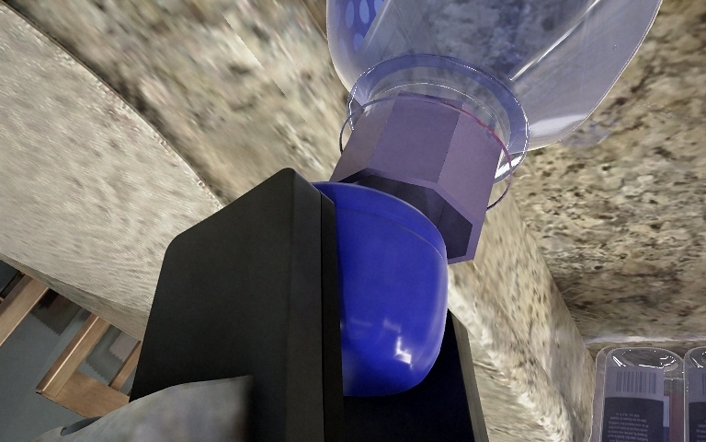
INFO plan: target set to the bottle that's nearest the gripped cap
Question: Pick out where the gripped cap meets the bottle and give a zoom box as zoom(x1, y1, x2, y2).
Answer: zoom(160, 0, 590, 430)
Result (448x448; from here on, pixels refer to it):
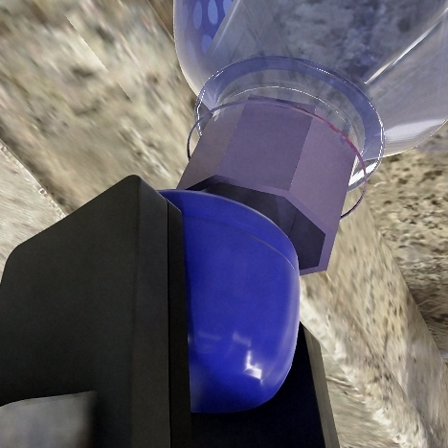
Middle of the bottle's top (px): (250, 233)
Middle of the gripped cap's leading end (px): (192, 250)
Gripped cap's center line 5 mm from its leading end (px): (187, 279)
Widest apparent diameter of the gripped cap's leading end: 210 px
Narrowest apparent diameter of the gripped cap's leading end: 109 px
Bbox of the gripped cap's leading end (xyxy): [90, 184, 298, 297]
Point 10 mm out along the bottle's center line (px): (231, 288)
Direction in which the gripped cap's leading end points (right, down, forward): [0.14, -0.83, 0.54]
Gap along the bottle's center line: 6.3 mm
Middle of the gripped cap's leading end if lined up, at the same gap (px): (238, 267)
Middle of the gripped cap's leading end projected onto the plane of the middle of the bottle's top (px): (206, 216)
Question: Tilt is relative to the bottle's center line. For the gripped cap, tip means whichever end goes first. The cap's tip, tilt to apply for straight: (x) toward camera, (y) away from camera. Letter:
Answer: x
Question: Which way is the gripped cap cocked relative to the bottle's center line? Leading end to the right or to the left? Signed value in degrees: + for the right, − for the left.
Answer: -11
